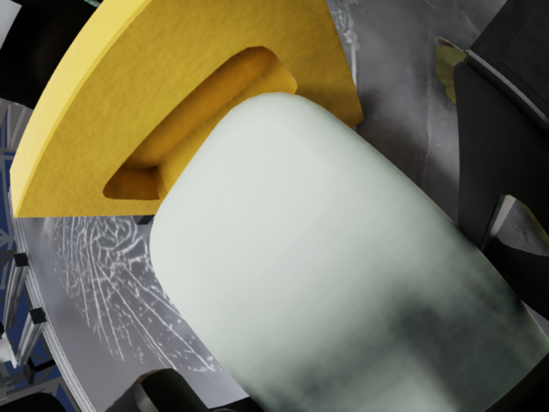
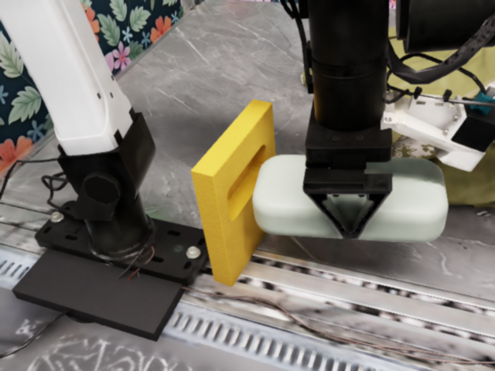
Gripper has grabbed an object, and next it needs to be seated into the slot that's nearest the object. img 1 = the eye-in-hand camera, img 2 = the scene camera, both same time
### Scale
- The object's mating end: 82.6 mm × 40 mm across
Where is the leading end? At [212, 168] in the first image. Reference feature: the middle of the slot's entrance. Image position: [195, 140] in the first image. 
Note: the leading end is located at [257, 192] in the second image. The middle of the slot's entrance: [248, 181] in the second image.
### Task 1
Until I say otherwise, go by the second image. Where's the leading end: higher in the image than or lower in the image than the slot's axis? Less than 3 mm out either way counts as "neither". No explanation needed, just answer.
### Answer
Lower
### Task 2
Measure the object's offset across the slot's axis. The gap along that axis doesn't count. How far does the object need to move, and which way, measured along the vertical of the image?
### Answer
7.8 mm toward the top
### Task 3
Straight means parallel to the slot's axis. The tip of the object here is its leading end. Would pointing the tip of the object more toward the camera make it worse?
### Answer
Yes
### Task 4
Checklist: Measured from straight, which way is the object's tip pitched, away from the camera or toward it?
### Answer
The tip is pitched 10° toward the camera.
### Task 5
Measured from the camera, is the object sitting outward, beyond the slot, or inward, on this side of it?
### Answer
Outward
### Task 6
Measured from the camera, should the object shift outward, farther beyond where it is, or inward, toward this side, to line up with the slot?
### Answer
Inward
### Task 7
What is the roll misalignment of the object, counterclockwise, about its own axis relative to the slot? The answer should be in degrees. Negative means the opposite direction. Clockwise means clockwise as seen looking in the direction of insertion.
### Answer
-1
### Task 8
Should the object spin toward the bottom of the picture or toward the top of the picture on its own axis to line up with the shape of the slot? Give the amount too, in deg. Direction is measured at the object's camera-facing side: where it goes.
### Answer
Down, 1°
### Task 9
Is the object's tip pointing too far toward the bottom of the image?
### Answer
Yes
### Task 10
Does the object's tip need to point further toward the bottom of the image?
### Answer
No
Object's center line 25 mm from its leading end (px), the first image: [252, 213]
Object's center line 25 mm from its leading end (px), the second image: [282, 193]
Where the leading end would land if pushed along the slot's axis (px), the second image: [248, 189]
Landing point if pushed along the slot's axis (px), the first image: [202, 148]
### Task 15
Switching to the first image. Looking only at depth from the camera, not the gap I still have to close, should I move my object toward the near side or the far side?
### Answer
Toward the near side.
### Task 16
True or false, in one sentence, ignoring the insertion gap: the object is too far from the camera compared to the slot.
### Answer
True, it is too far from the camera.
